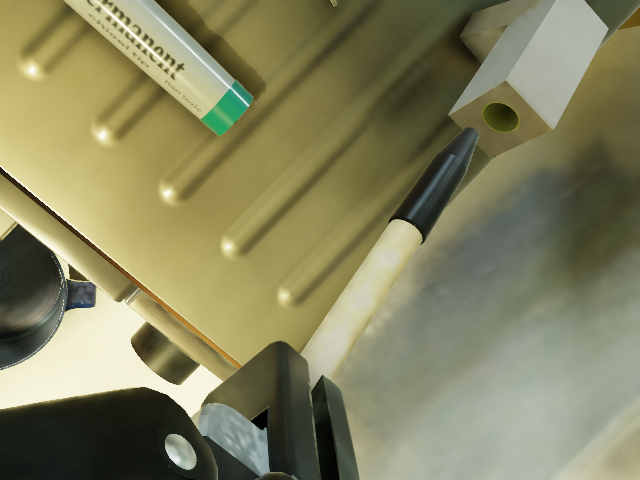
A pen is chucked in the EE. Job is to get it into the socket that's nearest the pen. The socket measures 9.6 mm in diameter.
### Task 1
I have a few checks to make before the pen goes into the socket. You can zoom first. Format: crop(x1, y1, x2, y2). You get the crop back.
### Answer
crop(300, 20, 590, 310)
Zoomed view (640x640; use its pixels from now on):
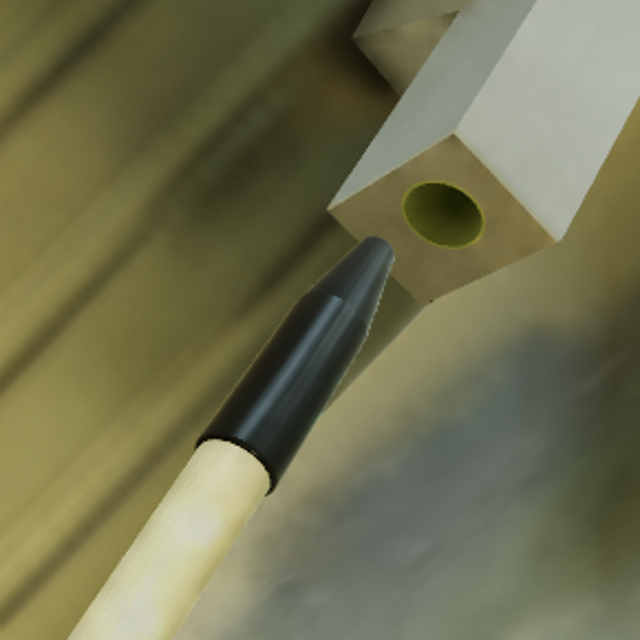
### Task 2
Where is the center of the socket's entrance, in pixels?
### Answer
[442, 215]
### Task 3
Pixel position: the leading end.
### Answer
[378, 249]
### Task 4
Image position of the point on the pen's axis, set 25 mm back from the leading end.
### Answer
[274, 406]
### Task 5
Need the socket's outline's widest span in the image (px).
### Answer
81
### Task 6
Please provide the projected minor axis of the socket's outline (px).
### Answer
58
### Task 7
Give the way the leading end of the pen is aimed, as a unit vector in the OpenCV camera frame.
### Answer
[0.54, -0.72, 0.44]
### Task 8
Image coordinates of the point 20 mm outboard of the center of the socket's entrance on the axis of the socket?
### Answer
[373, 329]
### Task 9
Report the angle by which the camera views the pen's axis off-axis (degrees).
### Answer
48
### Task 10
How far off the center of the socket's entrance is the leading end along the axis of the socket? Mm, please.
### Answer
16 mm
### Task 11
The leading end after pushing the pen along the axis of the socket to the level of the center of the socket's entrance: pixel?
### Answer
[435, 158]
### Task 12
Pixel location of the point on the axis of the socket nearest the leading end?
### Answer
[388, 304]
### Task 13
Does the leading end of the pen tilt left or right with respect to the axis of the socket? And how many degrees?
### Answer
1° right
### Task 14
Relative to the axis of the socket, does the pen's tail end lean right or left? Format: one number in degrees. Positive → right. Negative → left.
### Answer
-1
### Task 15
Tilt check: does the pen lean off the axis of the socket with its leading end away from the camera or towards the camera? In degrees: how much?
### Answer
1° away
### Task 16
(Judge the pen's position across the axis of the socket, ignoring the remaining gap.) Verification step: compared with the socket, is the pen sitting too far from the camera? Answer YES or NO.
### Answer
NO
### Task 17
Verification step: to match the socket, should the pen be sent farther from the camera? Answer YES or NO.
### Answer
YES
